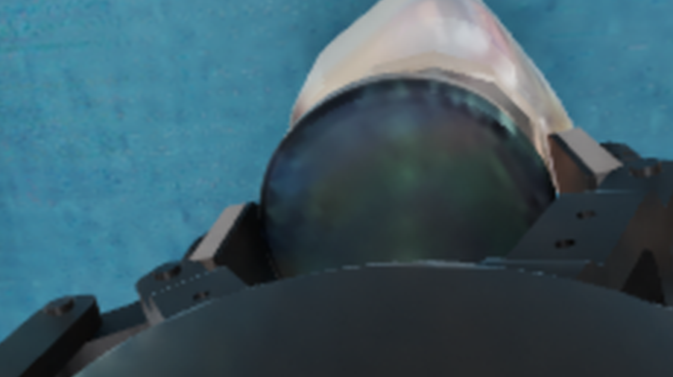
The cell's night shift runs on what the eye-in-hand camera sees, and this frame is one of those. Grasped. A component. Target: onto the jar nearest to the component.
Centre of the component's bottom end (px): [406, 211]
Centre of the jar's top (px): [431, 175]
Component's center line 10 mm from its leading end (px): [407, 226]
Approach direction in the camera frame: [0.12, -0.30, 0.95]
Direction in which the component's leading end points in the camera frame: [0.12, -0.19, 0.97]
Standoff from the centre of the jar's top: 20 mm
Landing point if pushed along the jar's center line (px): [406, 177]
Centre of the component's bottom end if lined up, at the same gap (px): [435, 209]
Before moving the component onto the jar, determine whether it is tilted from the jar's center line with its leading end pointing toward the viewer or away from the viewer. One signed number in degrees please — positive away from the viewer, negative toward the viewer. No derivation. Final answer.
6
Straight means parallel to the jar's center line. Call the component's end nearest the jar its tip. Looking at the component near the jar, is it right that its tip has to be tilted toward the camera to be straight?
Yes
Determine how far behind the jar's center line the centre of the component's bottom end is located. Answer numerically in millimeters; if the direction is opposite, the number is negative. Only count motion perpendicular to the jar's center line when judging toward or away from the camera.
0
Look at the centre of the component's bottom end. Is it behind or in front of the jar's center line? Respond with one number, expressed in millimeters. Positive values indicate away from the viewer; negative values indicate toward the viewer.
0
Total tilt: 6°
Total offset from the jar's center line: 7 mm
